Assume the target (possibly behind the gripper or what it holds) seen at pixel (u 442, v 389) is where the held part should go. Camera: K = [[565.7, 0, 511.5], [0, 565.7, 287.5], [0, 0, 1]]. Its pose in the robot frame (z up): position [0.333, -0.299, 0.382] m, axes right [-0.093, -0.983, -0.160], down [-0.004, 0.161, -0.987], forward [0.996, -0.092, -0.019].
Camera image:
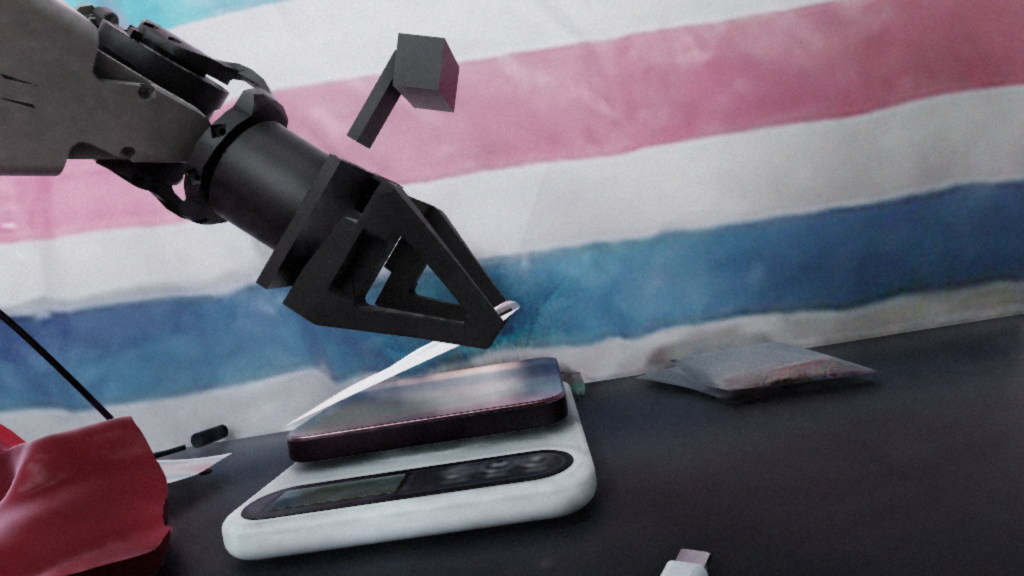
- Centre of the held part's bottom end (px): (416, 360)
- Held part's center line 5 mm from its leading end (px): (412, 351)
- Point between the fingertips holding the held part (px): (503, 327)
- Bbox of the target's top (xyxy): [273, 354, 566, 441]
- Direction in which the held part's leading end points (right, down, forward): [0.43, 0.90, 0.01]
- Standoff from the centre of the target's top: 18.5 mm
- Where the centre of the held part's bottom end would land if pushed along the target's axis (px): (422, 395)
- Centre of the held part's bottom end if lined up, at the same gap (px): (436, 355)
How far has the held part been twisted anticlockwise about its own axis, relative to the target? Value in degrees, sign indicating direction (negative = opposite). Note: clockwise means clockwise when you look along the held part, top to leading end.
-2
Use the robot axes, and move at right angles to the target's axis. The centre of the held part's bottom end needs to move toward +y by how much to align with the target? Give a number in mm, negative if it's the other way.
-10.5
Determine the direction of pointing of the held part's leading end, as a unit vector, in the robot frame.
[-0.03, -0.28, -0.96]
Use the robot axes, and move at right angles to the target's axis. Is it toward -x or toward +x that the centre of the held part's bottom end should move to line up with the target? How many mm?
Hard to tell from this view: probably between 3.0 mm +x and 16.0 mm +x. A closer look or another angle would help.
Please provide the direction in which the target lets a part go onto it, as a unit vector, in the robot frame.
[0.00, 0.00, -1.00]
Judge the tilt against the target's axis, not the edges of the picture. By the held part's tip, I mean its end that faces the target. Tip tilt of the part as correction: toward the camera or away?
As correction, the tip should be tilted 3° away from the camera.
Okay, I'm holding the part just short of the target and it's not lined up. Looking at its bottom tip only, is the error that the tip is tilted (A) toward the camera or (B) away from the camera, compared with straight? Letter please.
A
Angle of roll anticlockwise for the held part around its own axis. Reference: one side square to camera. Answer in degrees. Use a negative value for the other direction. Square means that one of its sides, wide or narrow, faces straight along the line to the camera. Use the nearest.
-17
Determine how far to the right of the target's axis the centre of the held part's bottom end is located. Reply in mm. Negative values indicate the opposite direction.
-10.9
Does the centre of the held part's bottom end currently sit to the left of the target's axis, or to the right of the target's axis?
Left
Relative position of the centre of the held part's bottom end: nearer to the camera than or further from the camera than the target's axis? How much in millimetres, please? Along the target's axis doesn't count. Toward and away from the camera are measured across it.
Can't tell exactly from this view: probably between 12.0 mm nearer and 2.0 mm further. I'd look again from closer, or from another side.
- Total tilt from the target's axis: 16°
